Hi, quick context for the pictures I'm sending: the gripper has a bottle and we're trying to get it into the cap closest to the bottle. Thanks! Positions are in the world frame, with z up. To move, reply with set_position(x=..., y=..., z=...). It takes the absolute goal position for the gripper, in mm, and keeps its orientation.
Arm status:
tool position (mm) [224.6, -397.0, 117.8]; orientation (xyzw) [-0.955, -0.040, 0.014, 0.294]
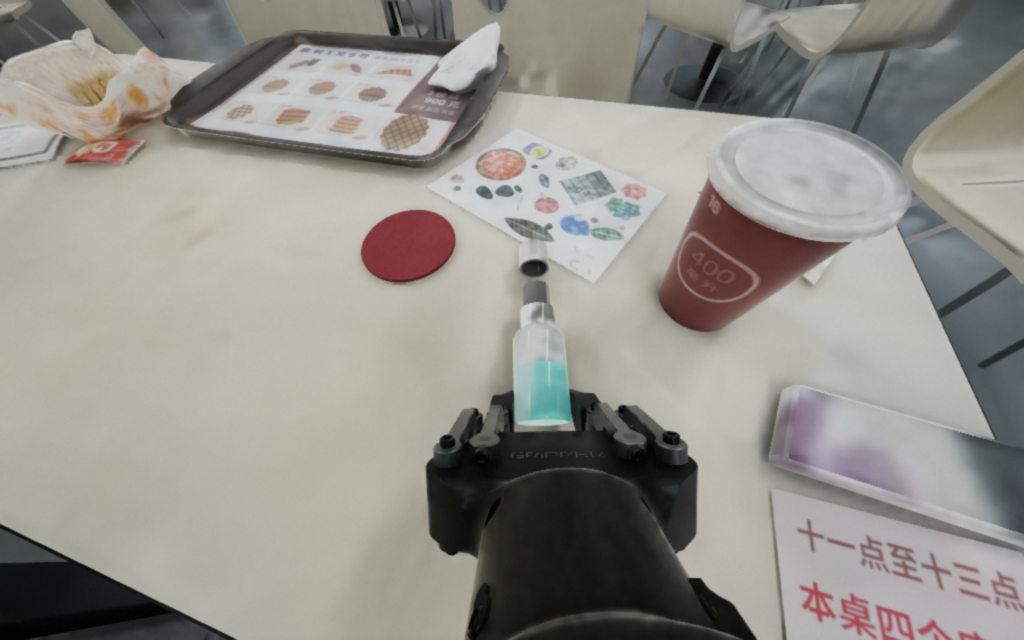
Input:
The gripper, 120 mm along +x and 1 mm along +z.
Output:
set_position(x=344.6, y=-397.0, z=118.8)
